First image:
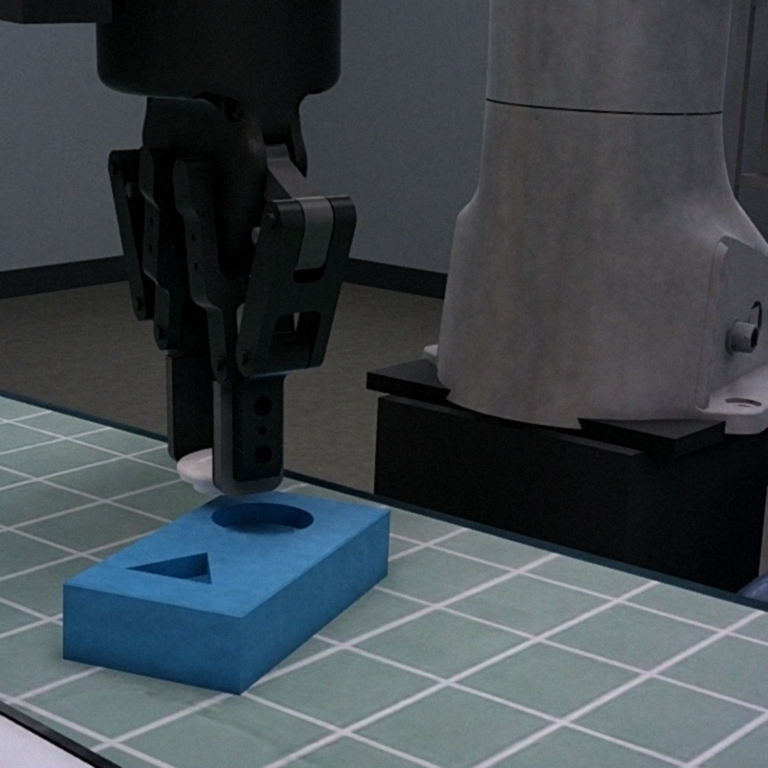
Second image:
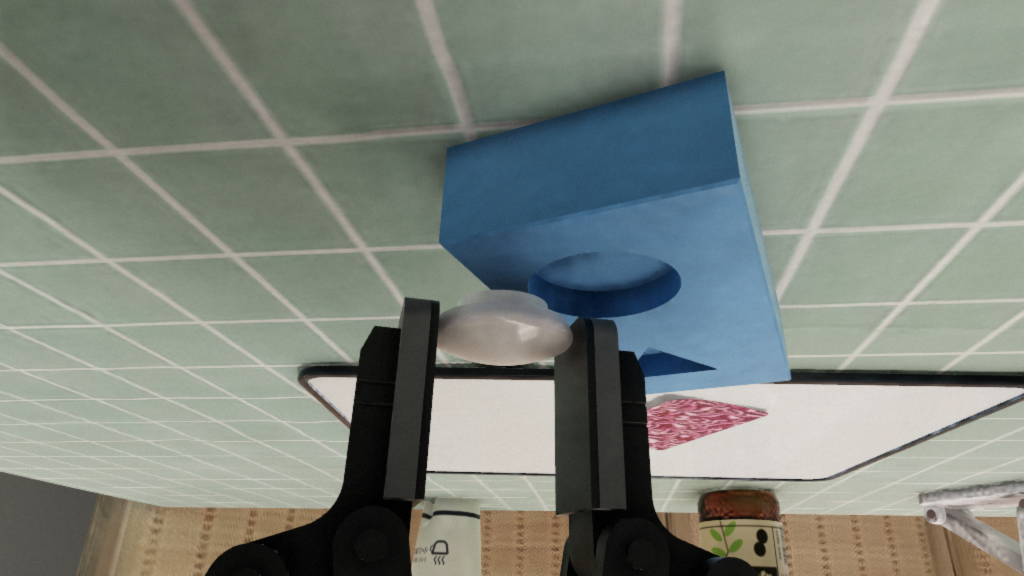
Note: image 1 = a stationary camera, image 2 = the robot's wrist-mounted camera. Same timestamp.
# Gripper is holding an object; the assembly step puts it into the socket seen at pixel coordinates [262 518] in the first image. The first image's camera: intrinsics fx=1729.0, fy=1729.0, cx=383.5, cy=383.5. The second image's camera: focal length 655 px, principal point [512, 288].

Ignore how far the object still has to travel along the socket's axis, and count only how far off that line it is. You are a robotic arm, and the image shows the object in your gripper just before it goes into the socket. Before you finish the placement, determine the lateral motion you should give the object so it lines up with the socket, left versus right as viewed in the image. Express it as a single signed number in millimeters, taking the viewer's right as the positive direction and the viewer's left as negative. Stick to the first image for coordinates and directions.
+13.2 mm
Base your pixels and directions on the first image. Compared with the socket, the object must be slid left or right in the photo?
Right
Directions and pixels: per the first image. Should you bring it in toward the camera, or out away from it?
In toward the camera
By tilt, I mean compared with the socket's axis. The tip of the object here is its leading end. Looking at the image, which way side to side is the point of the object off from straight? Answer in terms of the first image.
Right
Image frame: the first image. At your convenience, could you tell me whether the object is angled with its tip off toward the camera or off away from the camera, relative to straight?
Away
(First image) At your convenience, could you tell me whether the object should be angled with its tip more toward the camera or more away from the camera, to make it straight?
Toward
